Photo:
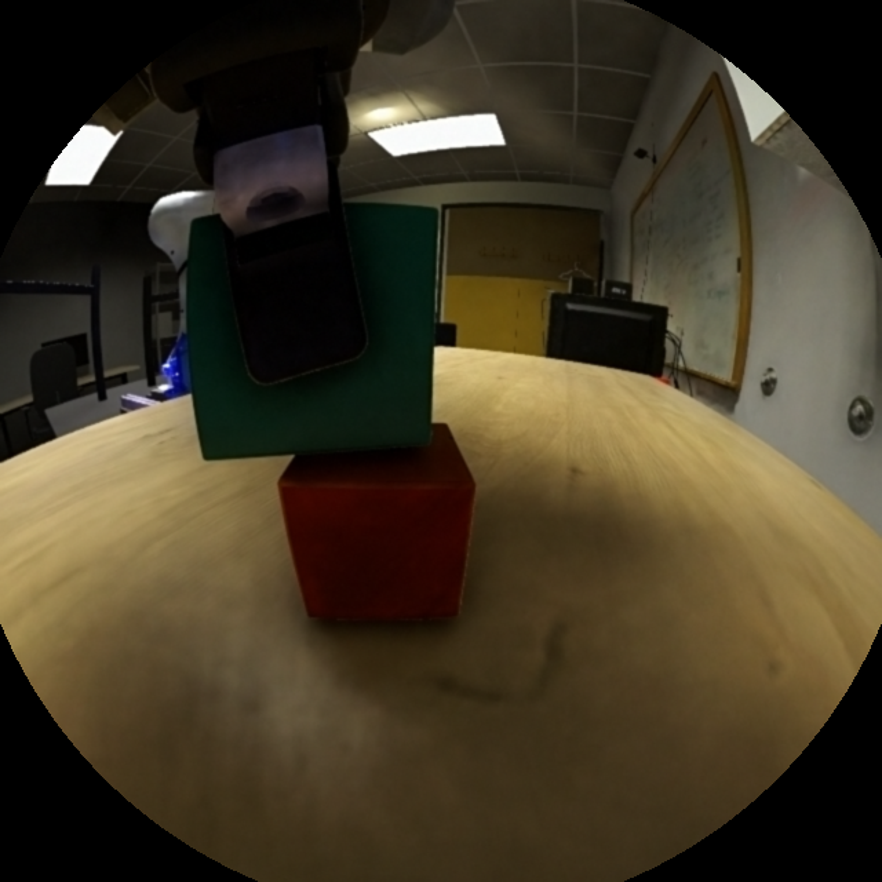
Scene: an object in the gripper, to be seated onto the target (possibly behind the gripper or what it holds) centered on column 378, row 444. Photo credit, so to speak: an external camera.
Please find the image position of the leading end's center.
[320, 421]

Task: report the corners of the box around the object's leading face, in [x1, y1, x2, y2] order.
[201, 398, 433, 463]

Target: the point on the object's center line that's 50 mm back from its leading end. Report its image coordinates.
[318, 236]

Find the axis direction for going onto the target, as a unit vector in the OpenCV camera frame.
[-0.05, 0.94, 0.34]

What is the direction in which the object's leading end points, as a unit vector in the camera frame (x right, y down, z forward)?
[-0.03, 0.94, 0.33]

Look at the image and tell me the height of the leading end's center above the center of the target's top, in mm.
2 mm

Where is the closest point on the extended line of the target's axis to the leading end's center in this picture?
[378, 437]

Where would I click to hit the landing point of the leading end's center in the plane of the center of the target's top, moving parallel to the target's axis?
[320, 427]

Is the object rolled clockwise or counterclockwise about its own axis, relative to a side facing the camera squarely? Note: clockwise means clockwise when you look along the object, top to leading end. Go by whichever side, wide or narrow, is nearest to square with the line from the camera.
clockwise

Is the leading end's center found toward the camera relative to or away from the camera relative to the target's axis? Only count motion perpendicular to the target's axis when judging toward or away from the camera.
away

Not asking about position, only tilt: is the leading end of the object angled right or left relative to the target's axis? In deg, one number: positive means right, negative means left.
1

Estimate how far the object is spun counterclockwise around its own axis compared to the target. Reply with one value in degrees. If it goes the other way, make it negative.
9

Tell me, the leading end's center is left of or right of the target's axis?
left

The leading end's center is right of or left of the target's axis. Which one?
left

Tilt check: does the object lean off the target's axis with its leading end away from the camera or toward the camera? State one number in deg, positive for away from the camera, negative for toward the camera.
-1

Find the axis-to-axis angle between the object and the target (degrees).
2 deg
